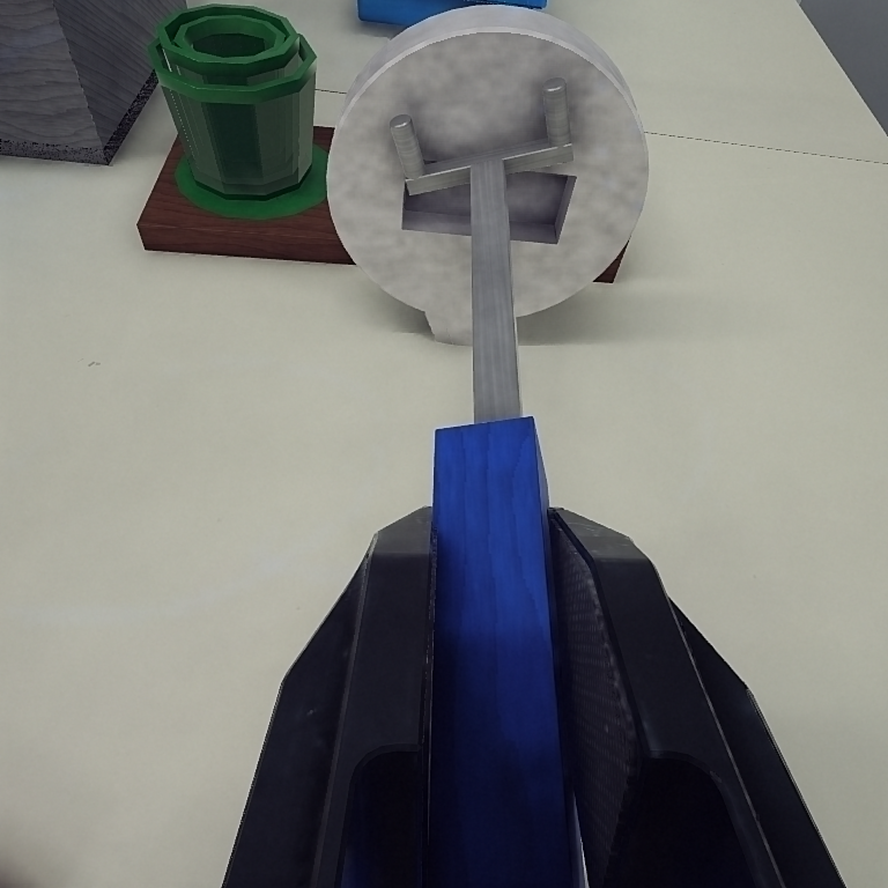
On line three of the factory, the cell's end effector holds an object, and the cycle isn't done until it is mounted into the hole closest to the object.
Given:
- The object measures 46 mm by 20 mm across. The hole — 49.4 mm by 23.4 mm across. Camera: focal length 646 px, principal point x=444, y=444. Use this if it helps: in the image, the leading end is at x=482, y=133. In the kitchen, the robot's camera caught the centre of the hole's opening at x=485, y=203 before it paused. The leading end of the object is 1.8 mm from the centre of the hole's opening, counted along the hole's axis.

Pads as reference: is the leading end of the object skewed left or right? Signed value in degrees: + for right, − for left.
0
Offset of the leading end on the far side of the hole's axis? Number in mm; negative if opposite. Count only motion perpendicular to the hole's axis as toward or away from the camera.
-22.4
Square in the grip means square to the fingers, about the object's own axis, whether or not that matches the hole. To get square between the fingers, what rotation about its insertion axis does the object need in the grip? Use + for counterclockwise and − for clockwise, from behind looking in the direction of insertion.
-15°
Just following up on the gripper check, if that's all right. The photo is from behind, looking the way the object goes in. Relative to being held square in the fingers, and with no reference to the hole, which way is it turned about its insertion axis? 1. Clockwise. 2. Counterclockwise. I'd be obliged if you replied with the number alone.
2
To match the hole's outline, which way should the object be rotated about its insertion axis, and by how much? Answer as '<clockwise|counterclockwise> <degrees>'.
clockwise 20
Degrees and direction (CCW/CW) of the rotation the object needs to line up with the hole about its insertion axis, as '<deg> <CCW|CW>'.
20 CW
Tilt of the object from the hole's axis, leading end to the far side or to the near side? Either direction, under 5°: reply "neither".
neither
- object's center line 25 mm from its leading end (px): x=484, y=185
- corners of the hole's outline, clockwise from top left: x=405, y=158, x=577, y=176, x=557, y=244, x=401, y=229
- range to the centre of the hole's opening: 20.6 cm
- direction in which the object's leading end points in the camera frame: [0.02, -0.80, 0.60]
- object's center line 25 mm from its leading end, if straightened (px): x=484, y=185
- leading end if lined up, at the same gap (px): x=485, y=207
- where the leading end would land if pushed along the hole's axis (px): x=482, y=130
